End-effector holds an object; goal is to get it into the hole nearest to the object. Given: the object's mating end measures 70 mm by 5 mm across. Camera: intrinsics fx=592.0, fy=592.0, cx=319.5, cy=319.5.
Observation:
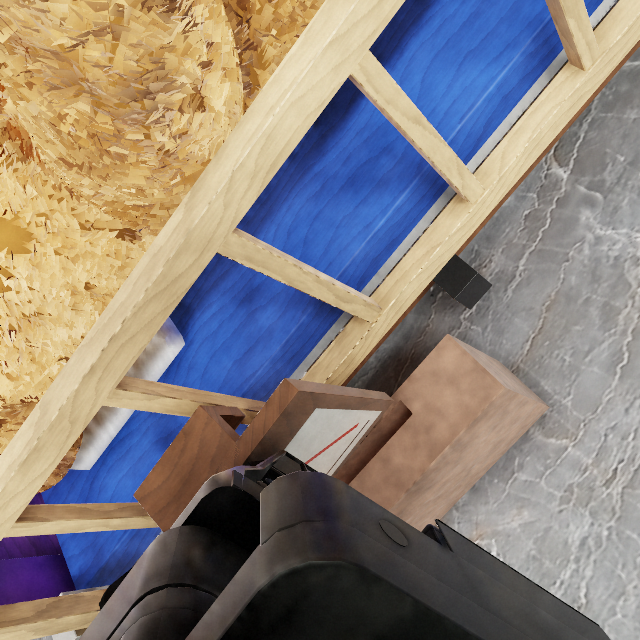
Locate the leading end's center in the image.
x=331, y=469
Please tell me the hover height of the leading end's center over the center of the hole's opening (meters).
0.0057
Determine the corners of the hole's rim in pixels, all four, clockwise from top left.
x=400, y=399, x=413, y=413, x=290, y=548, x=280, y=533
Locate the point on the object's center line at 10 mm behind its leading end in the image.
x=321, y=471
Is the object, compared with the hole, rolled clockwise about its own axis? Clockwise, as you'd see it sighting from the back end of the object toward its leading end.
no
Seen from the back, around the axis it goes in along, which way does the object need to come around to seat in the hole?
Clockwise
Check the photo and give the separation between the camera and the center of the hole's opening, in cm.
23.0 cm
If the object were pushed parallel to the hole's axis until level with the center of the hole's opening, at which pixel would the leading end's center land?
x=339, y=470
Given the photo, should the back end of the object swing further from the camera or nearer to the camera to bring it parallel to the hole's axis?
further
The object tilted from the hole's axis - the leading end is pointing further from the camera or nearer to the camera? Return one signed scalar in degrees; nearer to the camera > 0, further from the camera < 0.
-12
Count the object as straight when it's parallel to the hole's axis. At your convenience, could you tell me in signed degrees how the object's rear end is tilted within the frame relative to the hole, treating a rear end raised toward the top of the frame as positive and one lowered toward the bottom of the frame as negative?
-5°
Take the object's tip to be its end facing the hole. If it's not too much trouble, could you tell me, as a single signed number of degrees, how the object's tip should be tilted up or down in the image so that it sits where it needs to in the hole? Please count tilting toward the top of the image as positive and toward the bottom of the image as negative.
-5°
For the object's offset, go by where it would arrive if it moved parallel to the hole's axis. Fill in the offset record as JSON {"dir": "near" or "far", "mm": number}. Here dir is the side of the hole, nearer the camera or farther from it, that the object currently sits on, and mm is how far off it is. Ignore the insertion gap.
{"dir": "far", "mm": 1.9}
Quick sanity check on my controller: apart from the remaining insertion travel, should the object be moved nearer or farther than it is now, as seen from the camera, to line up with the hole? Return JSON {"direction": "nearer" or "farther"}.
{"direction": "nearer"}
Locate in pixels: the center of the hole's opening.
x=343, y=476
